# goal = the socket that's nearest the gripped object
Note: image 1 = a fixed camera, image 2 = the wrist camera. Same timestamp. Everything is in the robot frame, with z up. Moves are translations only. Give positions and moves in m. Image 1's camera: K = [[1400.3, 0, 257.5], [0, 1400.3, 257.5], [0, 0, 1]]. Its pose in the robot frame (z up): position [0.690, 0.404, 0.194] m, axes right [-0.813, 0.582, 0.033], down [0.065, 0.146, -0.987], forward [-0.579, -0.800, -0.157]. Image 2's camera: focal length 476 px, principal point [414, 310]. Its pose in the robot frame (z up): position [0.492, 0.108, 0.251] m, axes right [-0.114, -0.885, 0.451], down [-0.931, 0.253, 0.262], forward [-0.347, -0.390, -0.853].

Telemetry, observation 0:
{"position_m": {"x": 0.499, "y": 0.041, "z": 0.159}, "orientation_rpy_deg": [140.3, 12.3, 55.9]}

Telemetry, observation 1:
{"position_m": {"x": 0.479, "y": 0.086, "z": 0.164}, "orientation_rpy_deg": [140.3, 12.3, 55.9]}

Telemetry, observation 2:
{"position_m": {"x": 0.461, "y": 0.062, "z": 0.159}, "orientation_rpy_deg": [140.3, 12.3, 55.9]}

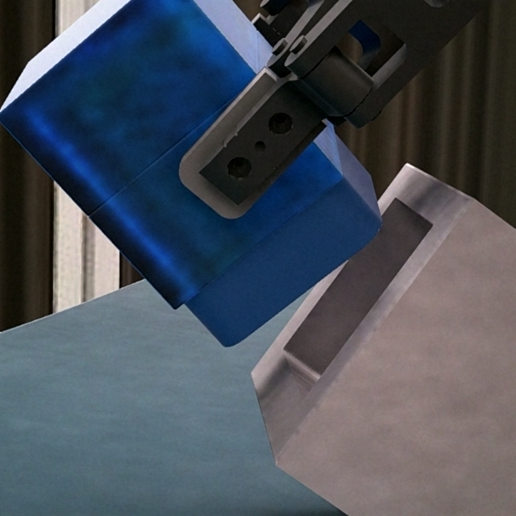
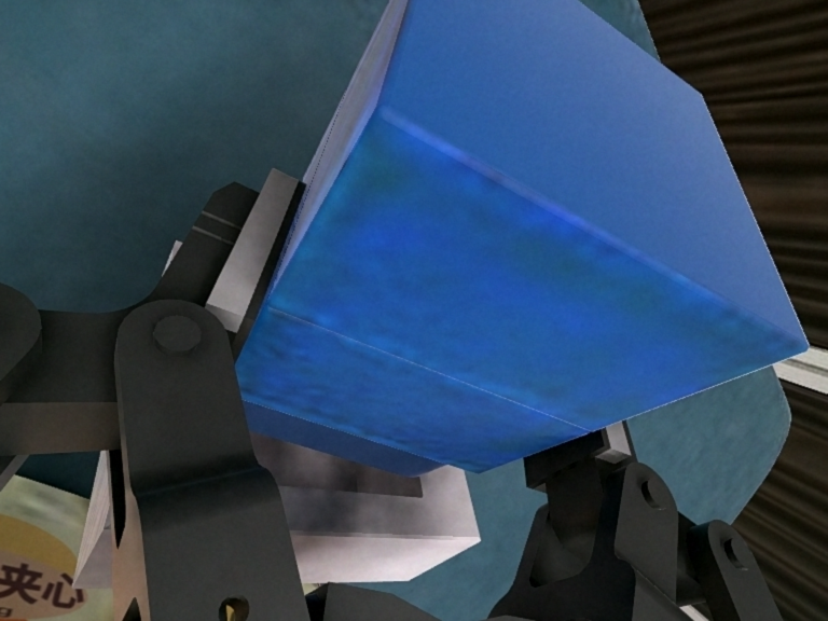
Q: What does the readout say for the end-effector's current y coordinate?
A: 0.062
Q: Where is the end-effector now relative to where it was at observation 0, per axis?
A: {"x": -0.038, "y": 0.021, "z": 0.000}
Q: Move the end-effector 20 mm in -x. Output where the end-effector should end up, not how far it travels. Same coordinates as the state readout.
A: {"x": 0.441, "y": 0.062, "z": 0.159}
